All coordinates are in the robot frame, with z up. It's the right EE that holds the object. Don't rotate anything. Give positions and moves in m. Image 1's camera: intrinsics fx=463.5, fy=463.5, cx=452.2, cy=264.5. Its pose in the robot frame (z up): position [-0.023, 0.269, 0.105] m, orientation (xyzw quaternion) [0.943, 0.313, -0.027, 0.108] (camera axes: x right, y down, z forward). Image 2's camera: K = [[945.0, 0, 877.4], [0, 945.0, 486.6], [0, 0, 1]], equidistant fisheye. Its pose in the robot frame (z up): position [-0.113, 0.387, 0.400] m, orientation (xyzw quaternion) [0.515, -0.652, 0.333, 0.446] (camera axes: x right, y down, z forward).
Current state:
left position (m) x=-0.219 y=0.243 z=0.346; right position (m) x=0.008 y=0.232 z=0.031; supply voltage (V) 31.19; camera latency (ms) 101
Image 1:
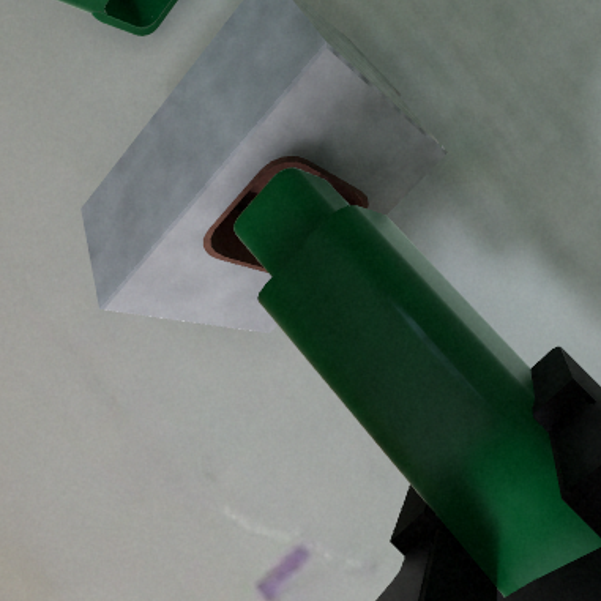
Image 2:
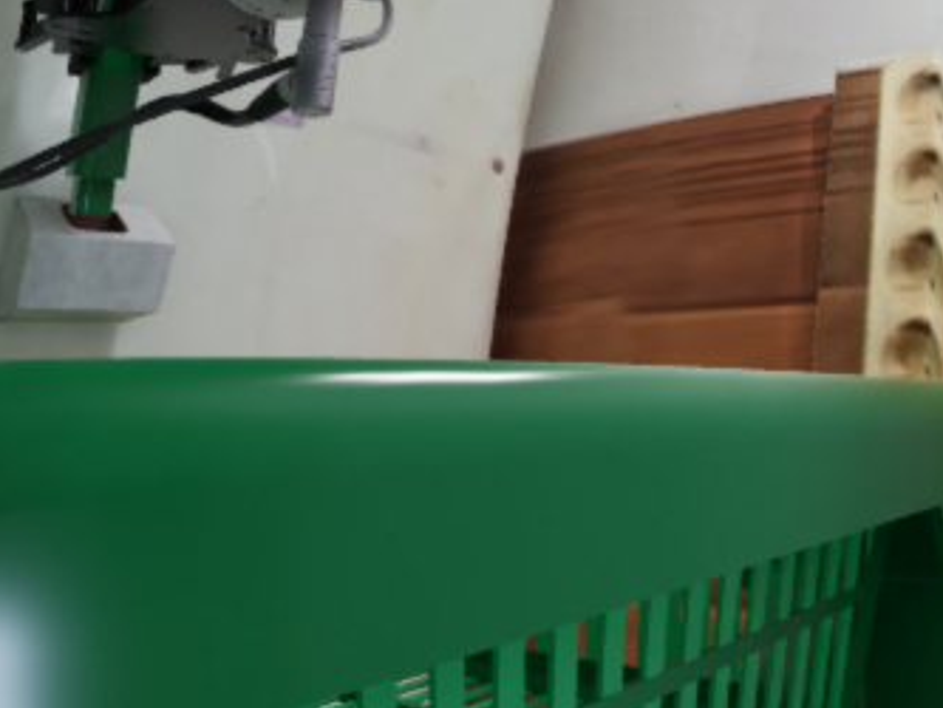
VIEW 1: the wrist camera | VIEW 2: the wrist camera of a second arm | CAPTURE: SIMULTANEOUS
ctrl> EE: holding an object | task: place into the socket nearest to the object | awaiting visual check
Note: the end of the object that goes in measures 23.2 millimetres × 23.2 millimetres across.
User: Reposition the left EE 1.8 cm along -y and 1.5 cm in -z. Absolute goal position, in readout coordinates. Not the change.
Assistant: x=-0.219 y=0.225 z=0.331
